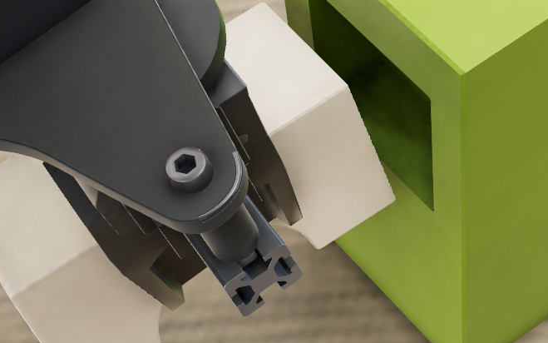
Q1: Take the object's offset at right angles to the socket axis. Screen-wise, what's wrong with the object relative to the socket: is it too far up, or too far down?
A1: It's too far up on the screen.

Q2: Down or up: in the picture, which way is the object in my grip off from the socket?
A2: up

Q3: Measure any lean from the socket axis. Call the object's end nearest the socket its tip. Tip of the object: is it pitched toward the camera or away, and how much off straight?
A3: Toward, 8°

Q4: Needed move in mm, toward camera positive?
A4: 4 mm
